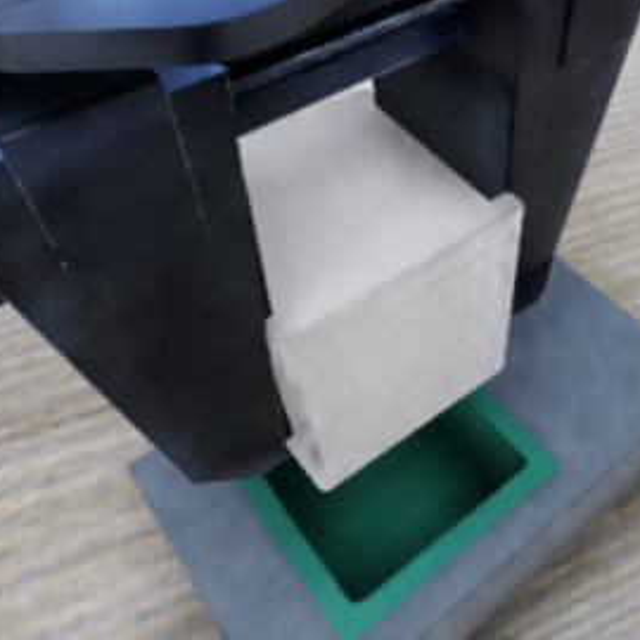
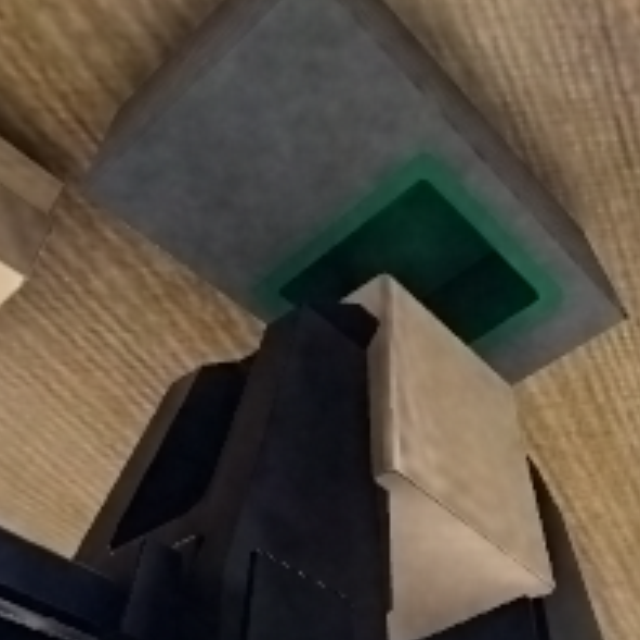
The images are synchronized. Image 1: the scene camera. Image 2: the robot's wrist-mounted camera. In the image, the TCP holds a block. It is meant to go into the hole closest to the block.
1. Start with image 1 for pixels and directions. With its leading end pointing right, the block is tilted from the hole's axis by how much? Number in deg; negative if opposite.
0
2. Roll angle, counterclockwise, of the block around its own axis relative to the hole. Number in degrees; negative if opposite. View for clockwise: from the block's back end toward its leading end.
0
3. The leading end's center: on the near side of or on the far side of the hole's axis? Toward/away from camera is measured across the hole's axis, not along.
far side
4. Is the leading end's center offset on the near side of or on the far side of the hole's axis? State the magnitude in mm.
7.5 mm to the far side
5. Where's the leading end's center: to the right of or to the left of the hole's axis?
left
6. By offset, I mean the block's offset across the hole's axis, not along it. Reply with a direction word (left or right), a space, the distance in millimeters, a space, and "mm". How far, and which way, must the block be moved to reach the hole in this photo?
right 2.1 mm
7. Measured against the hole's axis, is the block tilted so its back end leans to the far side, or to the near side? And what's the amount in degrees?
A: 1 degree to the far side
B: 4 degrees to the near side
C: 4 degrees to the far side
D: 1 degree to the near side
C
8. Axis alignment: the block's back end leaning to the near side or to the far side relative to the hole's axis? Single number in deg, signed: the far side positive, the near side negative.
4
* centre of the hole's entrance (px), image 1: (380, 450)
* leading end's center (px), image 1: (353, 355)
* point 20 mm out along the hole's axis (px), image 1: (373, 380)
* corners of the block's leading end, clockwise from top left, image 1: (207, 343), (378, 248), (506, 368), (321, 498)
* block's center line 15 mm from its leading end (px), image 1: (345, 283)
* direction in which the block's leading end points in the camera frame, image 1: [0.02, 0.69, 0.73]
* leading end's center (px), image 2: (374, 379)
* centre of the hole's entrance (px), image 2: (411, 294)
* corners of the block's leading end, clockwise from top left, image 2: (232, 371), (385, 269), (514, 388), (366, 466)
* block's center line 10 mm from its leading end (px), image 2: (375, 435)
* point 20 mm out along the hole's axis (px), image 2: (427, 388)
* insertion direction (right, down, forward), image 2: [-0.05, -0.61, 0.79]
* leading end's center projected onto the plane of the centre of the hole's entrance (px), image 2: (368, 312)
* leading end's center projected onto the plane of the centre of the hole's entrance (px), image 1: (360, 407)
